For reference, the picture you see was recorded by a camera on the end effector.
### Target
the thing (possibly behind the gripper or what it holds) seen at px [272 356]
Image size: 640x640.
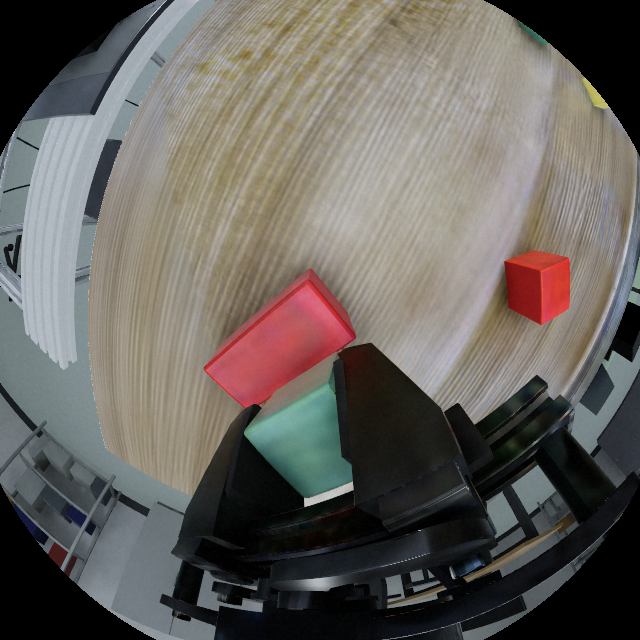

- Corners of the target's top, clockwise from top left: (201,370), (308,278), (358,338), (248,413)
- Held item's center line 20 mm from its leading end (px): (320,431)
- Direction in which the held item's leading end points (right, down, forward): [0.14, -0.13, 0.98]
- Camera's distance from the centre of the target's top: 9.8 cm
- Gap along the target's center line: 13 mm
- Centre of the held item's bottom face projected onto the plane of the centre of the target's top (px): (327,382)
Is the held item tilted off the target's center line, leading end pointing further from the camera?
Yes
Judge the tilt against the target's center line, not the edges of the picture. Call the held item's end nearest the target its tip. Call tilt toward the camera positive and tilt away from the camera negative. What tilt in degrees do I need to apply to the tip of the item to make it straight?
+11°
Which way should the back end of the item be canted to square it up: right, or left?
It should be canted right.
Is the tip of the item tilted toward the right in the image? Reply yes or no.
yes
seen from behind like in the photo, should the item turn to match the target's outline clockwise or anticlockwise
anticlockwise
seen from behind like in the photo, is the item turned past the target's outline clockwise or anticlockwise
clockwise
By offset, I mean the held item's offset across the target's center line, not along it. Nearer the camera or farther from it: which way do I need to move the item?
Nearer the camera.
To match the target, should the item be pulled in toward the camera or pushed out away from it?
Pulled in
